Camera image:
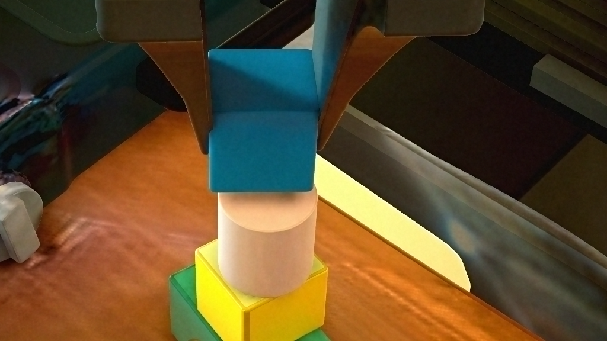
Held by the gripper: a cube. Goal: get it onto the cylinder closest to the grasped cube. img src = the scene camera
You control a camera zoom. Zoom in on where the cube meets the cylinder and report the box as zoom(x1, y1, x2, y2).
zoom(140, 40, 360, 260)
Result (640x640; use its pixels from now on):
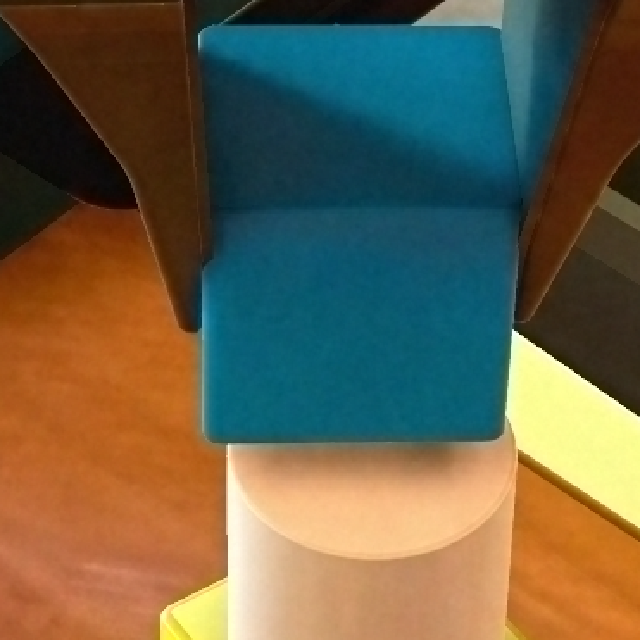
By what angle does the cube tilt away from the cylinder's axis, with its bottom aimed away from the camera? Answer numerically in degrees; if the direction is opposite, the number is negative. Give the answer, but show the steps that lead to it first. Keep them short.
If it were straight, the cube would be seen about 45° from end-on
It's seen about 50° from end-on
Its rear end leans 50 - 45 = 5° away from the camera, so its bottom points towards the camera
=> -5
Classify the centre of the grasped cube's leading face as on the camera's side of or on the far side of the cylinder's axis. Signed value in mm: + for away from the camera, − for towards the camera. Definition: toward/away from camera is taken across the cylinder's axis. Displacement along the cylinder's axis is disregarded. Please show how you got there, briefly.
Bottom at (349, 346), cylinder at (372, 447)
Gap along the axis ≈ 5.5 mm
Pushed straight on, it lands at (348, 385)
Its miss has a component of 61.6 px away from the camera
Scale that way ≈ 7.32 px/mm
Offset = 61.6 / 7.32 = 8.4 mm
=> +8.4
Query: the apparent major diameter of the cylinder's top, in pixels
290 px
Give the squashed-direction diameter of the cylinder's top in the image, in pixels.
211 px
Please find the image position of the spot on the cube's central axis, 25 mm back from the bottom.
(354, 146)
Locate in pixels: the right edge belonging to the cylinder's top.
(518, 451)
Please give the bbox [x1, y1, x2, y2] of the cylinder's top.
[227, 344, 516, 556]
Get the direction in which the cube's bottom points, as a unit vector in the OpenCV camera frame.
[-0.04, 0.75, 0.65]
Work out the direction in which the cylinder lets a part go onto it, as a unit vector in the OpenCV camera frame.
[-0.04, 0.70, 0.72]
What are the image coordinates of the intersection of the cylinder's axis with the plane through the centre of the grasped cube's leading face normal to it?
(373, 409)
